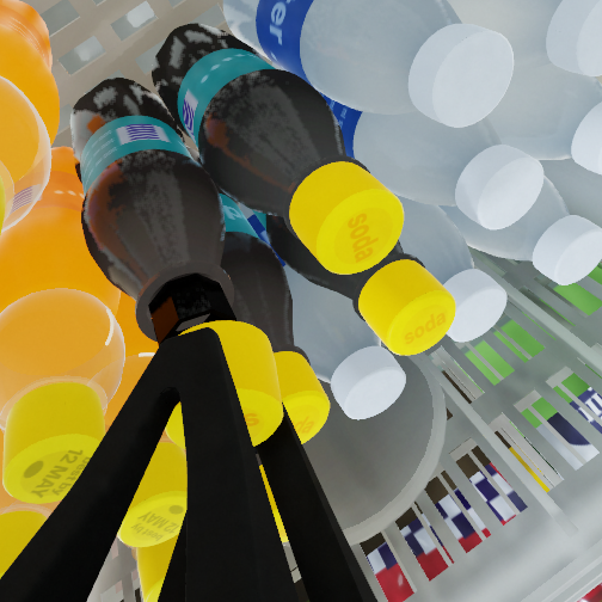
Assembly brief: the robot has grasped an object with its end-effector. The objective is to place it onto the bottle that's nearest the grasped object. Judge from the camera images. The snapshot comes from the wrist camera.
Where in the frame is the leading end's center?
x=218, y=354
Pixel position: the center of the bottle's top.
x=200, y=342
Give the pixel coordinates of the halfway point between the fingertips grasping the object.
x=222, y=363
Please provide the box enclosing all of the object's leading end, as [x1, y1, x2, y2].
[165, 320, 270, 384]
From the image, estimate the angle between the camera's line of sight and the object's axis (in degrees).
57
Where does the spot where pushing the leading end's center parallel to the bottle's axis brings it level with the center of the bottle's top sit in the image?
x=211, y=336
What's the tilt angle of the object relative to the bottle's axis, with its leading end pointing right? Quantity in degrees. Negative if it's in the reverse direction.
14
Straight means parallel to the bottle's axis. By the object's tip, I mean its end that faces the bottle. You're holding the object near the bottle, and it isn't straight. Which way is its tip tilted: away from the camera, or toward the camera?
toward
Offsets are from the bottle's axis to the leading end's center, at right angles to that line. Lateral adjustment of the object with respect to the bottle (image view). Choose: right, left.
Left
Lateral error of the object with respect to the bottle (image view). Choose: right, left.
Right
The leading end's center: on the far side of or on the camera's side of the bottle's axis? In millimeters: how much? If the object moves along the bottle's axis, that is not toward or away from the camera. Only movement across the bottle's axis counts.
0.4 mm to the camera's side
